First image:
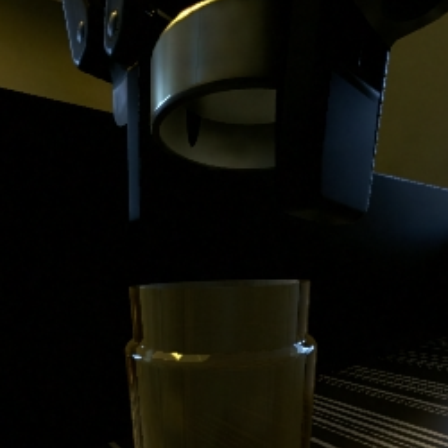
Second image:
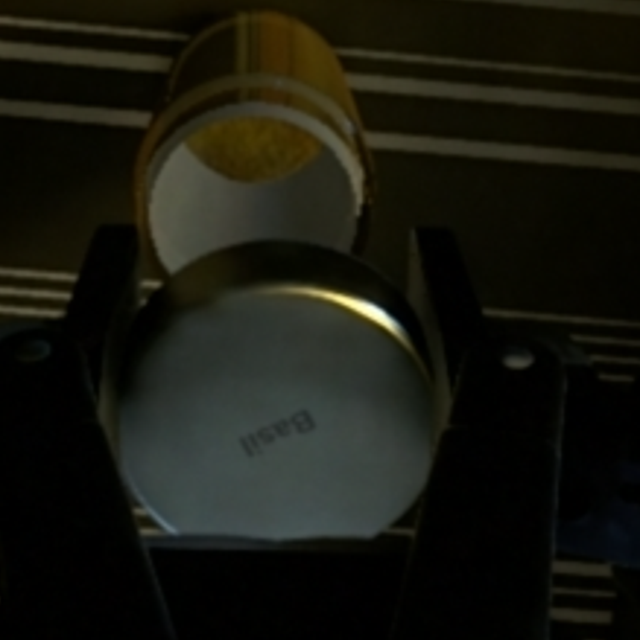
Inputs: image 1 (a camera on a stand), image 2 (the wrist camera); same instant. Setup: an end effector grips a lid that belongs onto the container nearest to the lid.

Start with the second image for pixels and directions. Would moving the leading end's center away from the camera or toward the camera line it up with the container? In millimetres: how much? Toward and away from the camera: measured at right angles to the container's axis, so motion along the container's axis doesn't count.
toward, 13.5 mm

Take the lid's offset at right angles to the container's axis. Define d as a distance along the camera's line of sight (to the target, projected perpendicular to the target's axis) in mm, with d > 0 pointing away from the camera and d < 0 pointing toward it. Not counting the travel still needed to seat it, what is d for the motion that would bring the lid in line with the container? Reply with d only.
-13.5

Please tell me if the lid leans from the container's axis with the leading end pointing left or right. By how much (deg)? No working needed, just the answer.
0°

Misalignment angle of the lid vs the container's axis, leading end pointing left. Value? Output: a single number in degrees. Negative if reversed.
0

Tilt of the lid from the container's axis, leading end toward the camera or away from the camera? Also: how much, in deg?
toward, 6°

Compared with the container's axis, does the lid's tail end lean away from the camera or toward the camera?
away

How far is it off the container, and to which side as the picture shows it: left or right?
3.2 mm to the right

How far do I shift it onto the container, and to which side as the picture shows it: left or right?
3.2 mm to the left
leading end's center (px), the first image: (248, 140)
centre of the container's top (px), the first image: (219, 334)
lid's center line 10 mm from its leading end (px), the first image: (252, 88)
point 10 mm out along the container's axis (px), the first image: (218, 289)
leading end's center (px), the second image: (275, 376)
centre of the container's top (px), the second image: (253, 194)
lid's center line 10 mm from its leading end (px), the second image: (277, 418)
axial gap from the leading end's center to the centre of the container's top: 42.0 mm
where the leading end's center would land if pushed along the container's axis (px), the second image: (272, 266)
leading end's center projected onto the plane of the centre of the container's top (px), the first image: (247, 325)

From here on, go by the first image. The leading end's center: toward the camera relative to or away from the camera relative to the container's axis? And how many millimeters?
away, 12.1 mm

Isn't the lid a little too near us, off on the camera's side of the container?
No
